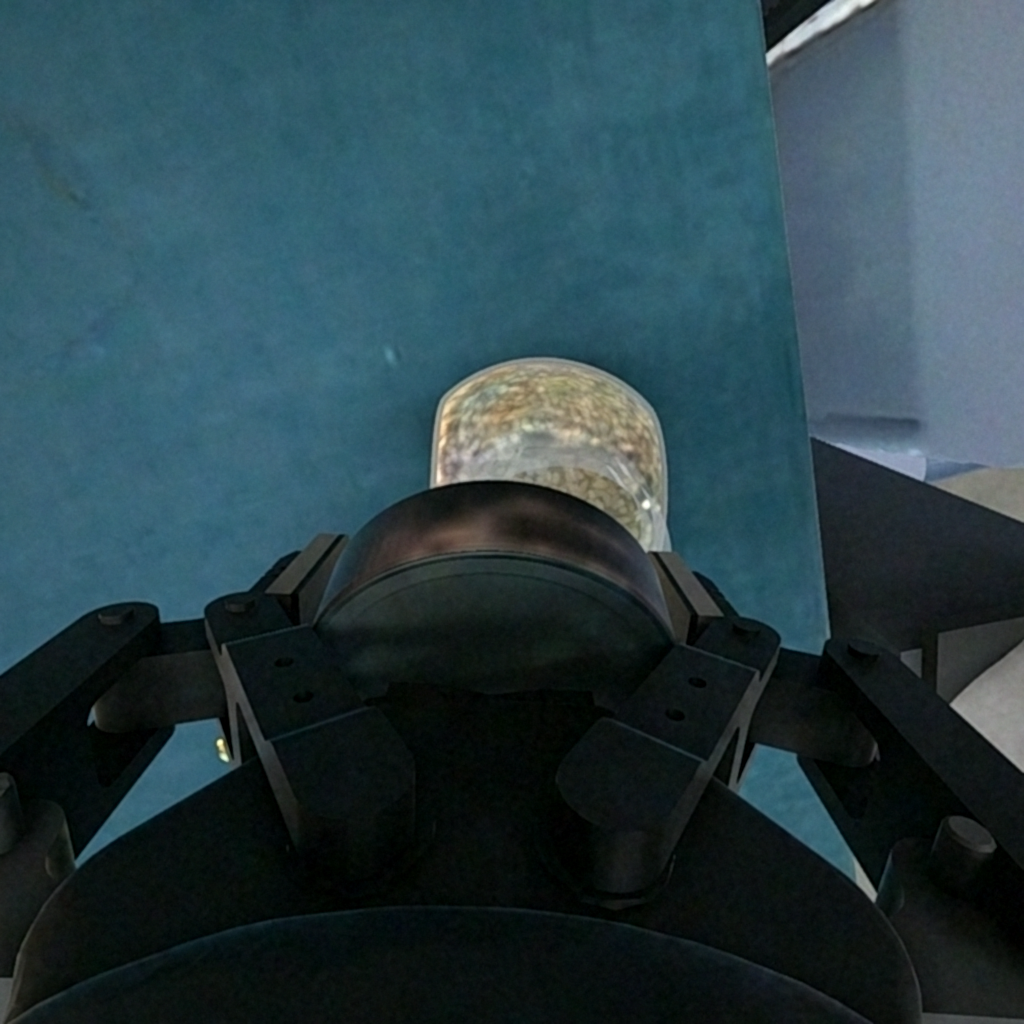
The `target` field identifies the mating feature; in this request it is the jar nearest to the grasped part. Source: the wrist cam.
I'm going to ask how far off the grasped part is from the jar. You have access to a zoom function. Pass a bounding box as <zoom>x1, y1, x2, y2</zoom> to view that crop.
<zoom>150, 270, 710, 830</zoom>
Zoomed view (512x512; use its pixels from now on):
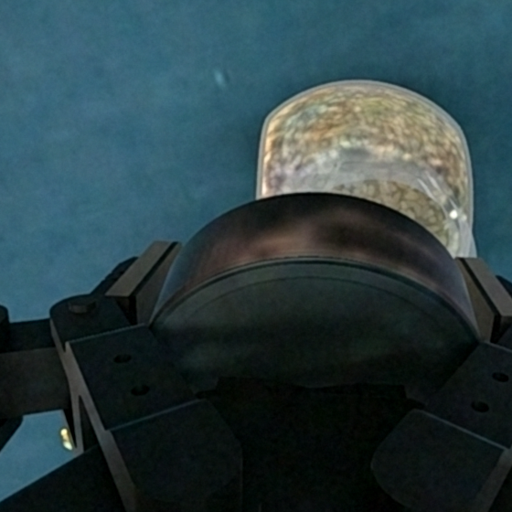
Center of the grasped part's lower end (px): (316, 319)
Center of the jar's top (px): (370, 272)
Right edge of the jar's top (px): (477, 260)
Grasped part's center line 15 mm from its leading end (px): (313, 373)
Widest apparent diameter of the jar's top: 215 px
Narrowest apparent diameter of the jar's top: 195 px
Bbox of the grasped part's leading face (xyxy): [164, 190, 467, 413]
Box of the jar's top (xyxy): [263, 167, 476, 364]
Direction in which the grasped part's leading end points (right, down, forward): [0.01, -0.55, 0.83]
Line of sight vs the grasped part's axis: 44.0°
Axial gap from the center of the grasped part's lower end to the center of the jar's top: 34.5 mm
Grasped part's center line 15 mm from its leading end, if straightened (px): (316, 357)
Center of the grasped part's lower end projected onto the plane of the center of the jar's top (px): (316, 257)
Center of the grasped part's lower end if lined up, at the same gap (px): (384, 337)
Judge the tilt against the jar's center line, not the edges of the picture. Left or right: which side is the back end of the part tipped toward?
Left
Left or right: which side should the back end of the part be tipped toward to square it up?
Right
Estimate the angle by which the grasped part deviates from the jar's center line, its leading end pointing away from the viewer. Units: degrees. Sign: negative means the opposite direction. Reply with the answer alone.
-14.3
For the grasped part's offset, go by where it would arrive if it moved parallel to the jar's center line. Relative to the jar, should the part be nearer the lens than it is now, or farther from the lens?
Farther
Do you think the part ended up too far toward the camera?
Yes
